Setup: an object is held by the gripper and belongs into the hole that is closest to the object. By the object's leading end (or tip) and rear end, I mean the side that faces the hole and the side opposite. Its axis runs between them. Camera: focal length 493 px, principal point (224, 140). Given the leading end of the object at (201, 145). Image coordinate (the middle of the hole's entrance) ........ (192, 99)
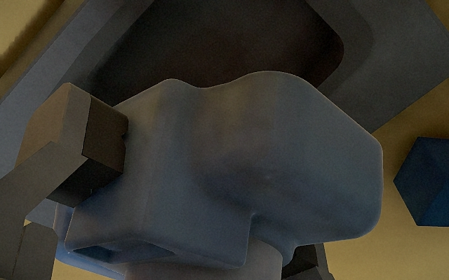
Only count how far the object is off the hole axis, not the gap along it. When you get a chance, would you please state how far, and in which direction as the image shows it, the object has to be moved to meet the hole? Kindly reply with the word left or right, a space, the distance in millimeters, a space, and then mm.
left 0.8 mm

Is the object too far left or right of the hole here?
right

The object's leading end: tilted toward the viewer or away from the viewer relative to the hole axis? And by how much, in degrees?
21° toward

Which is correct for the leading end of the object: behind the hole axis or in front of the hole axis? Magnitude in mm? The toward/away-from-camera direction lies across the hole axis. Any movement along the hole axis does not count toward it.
0.4 mm in front

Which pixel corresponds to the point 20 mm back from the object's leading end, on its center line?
(188, 216)

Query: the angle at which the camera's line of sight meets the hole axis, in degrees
35

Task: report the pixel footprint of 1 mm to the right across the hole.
3.3

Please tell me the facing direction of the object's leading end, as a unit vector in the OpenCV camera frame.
[0.14, -0.87, 0.47]

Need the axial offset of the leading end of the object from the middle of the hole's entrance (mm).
21.9

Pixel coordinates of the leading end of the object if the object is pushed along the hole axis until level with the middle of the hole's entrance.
(194, 98)

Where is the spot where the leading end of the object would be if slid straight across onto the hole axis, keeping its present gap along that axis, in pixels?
(198, 146)
